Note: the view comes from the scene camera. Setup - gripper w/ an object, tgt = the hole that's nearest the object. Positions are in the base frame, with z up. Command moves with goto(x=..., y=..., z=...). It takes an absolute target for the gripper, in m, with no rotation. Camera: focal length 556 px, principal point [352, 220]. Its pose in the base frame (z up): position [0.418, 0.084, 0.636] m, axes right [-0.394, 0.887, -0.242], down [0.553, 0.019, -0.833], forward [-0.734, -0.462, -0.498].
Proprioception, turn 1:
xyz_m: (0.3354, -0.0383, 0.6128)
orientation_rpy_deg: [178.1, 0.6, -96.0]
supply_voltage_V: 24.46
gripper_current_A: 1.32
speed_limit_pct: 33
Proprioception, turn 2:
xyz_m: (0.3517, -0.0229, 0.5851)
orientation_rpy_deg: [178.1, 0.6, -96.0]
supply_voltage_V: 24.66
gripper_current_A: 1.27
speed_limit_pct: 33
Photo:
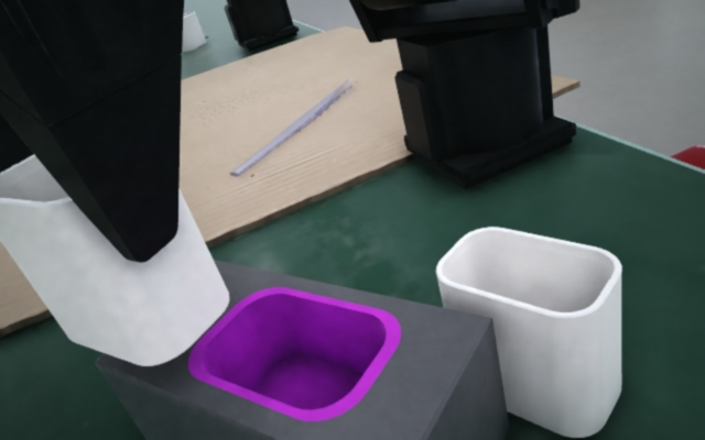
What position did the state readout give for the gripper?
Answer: (0.3517, -0.0229, 0.5851)
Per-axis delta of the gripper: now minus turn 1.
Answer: (0.0163, 0.0154, -0.0277)
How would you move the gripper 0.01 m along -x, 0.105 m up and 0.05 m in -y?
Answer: goto(x=0.3417, y=-0.0729, z=0.6901)
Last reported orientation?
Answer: [178.1, 0.6, -96.0]
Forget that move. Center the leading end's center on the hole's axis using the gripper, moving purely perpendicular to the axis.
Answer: goto(x=0.3411, y=0.0080, z=0.5851)
